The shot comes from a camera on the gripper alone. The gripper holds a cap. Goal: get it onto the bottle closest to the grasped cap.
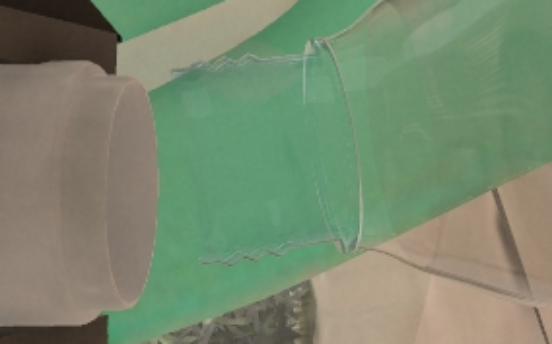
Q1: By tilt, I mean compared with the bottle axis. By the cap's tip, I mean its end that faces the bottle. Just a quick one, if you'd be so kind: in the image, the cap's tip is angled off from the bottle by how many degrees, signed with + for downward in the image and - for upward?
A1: +9°
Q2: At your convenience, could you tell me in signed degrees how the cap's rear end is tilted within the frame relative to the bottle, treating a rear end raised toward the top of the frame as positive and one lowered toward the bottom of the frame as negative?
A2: +9°
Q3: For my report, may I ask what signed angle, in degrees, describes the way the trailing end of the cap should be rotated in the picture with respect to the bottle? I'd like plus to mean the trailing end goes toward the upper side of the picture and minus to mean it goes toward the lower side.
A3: -9°
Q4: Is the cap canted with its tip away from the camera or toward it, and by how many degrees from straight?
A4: Tip toward the camera, 13°
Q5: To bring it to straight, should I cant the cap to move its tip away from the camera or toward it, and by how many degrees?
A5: Tip away from the camera, 13°
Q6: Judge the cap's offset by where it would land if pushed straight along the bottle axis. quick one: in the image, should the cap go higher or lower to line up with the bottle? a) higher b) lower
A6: a
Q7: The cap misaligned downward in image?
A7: Yes
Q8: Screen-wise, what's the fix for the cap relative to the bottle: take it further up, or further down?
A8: Take it further up on the screen.
